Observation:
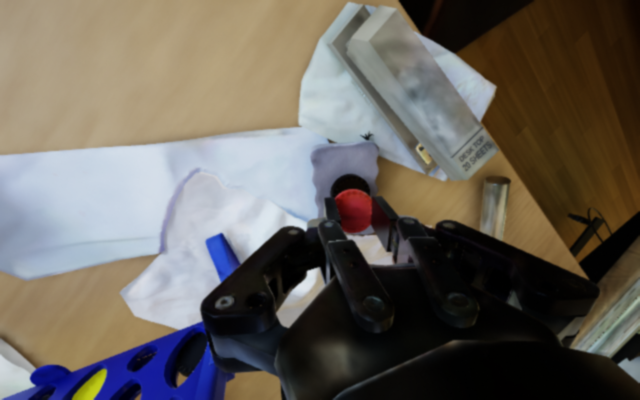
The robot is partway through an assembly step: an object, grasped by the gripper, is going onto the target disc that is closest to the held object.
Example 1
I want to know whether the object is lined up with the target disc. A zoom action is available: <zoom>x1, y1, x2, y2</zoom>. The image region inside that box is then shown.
<zoom>290, 140, 390, 240</zoom>
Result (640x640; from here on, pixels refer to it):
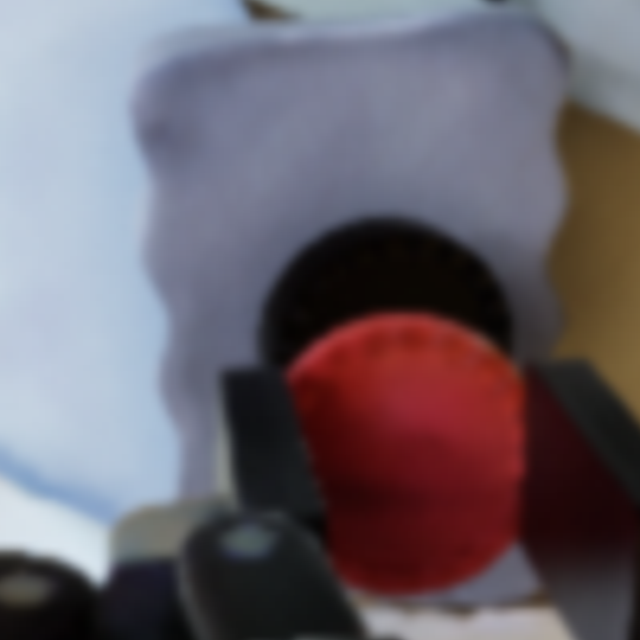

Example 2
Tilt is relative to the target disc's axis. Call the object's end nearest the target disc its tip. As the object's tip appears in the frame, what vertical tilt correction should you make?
Tip tilted up

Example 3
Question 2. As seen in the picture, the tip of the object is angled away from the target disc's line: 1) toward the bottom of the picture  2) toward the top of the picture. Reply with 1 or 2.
1

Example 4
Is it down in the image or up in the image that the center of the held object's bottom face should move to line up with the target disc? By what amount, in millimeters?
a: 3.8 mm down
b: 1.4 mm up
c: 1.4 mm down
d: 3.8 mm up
d

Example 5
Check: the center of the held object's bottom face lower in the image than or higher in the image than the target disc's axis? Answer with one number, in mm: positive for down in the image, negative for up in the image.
3.8

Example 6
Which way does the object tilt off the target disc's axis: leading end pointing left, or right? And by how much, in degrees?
right, 8°

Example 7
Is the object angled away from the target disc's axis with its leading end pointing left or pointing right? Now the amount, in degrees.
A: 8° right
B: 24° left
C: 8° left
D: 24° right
A

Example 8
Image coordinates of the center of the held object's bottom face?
(400,447)

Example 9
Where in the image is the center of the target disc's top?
(395,352)

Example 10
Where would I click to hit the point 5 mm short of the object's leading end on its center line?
(409,460)

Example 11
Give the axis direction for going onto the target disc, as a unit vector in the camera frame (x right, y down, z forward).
[-0.21, -0.37, 0.90]

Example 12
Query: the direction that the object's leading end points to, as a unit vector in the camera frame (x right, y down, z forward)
[-0.06, -0.24, 0.97]

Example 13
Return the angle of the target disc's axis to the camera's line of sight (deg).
29°

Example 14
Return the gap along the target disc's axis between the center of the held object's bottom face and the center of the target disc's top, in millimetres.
19.0 mm

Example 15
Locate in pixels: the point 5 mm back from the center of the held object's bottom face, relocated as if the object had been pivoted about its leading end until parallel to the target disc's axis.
(415,466)
